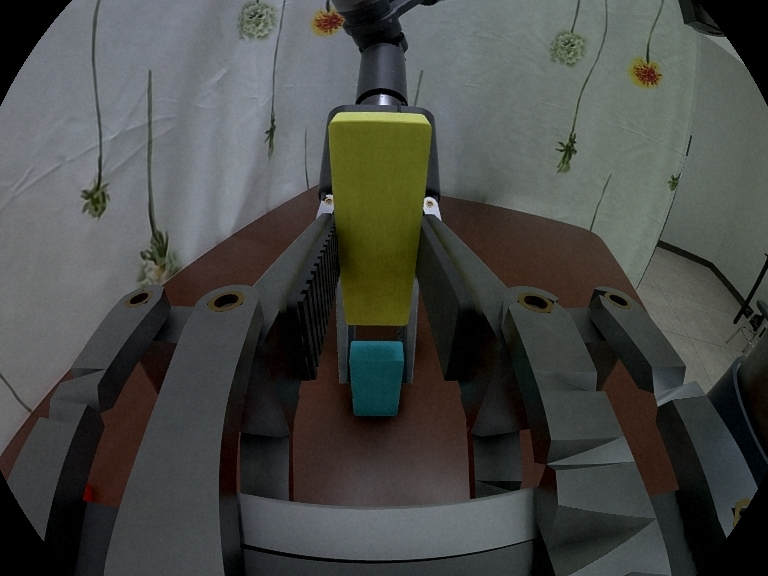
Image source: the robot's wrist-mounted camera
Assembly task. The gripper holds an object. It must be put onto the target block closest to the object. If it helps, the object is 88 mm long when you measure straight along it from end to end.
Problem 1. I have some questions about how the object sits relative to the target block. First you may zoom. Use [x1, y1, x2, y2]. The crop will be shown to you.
[220, 70, 630, 480]
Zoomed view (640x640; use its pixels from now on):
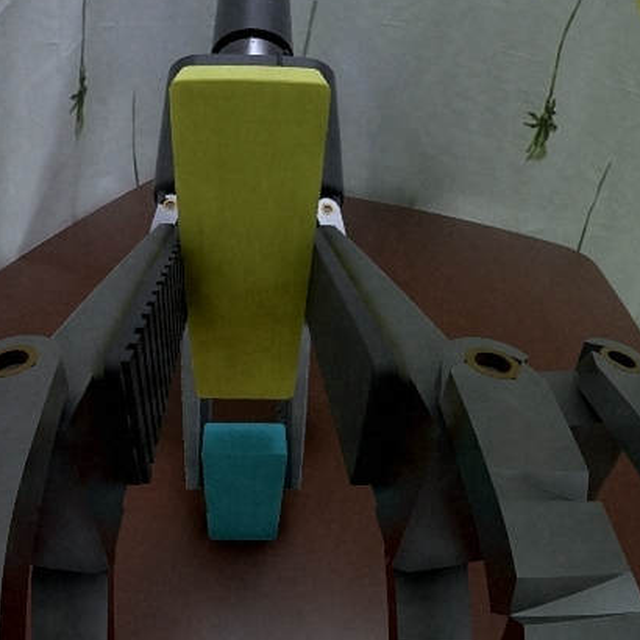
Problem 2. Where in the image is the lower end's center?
(244, 382)
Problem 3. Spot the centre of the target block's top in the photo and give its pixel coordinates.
(244, 437)
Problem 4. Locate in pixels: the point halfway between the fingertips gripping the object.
(246, 267)
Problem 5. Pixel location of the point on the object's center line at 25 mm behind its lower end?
(245, 321)
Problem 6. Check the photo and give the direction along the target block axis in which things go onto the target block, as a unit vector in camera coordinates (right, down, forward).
[-0.03, 0.81, 0.59]
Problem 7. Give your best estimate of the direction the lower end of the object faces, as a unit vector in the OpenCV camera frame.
[-0.03, 0.70, 0.71]
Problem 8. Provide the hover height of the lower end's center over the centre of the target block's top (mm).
26 mm
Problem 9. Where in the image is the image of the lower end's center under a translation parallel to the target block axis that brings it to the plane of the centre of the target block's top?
(243, 438)
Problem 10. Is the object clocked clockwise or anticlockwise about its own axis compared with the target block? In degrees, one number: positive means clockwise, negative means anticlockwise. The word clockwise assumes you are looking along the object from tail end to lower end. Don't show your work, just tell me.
1
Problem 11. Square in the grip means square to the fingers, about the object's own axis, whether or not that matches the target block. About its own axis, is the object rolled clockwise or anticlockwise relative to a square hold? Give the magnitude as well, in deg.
Clockwise, 1°
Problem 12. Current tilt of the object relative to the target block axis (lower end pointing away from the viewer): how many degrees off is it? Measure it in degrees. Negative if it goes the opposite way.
9
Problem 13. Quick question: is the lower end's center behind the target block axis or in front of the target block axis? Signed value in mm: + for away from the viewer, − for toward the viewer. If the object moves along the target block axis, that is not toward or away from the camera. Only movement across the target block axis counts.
-1
